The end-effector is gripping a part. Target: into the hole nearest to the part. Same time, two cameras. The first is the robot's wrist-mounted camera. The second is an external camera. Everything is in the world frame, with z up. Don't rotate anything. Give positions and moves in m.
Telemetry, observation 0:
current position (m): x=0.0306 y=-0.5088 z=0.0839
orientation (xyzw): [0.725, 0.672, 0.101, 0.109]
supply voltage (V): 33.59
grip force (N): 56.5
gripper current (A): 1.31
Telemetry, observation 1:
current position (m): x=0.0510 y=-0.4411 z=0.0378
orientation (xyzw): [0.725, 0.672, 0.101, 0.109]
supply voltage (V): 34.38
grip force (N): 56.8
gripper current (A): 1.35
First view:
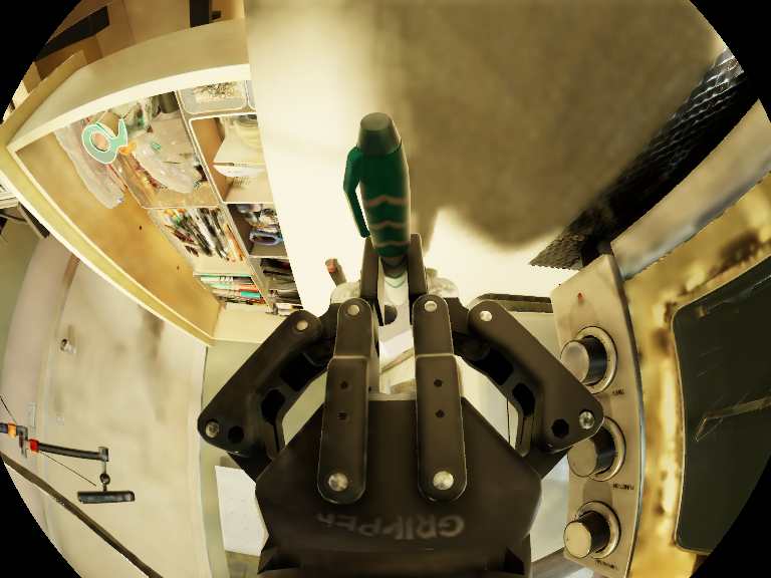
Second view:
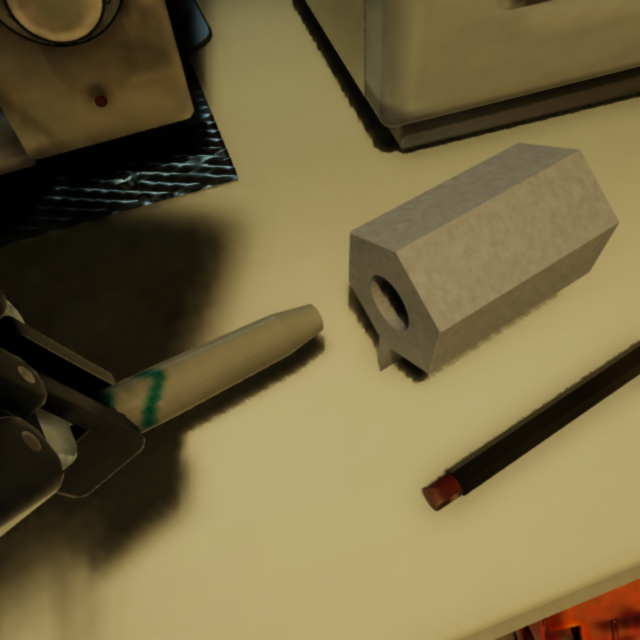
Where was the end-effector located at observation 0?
x=0.0306 y=-0.5088 z=0.0839
